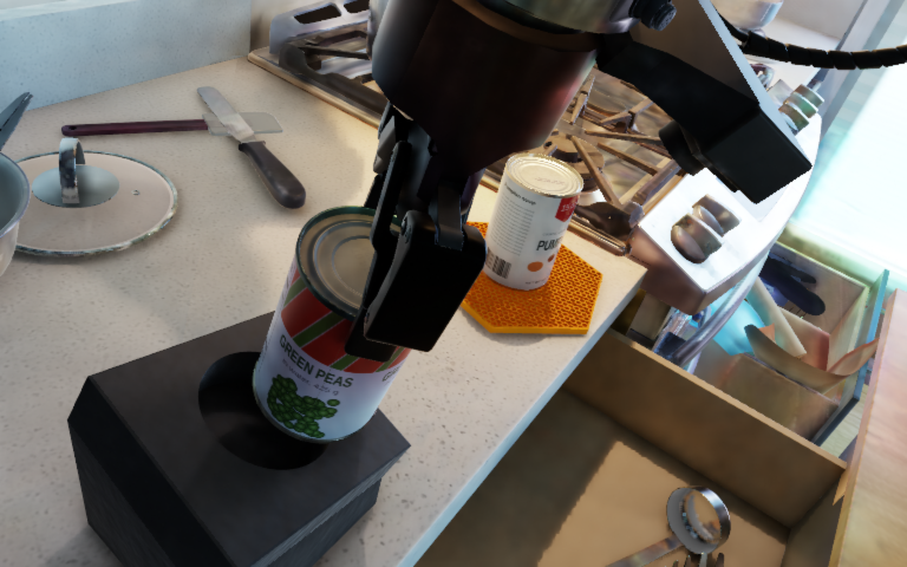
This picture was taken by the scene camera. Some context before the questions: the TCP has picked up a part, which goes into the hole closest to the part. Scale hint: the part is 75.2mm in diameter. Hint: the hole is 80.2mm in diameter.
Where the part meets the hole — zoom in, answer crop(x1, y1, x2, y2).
crop(110, 157, 520, 567)
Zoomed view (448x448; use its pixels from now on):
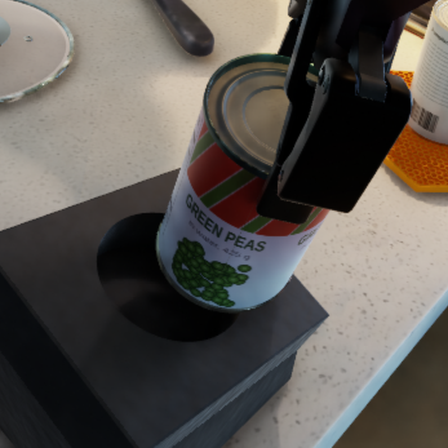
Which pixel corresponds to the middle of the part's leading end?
(227, 249)
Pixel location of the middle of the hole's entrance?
(174, 273)
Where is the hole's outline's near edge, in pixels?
(135, 324)
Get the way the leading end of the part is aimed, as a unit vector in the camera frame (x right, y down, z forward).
[-0.38, 0.63, 0.68]
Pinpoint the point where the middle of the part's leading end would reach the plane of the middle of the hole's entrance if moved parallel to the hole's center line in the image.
(216, 263)
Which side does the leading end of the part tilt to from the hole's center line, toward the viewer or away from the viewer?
Away
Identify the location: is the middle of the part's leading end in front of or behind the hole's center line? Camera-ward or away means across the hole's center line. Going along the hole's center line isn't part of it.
Behind
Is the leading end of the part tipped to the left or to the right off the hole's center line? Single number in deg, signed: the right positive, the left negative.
7.2
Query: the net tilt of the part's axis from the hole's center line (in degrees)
14.5°
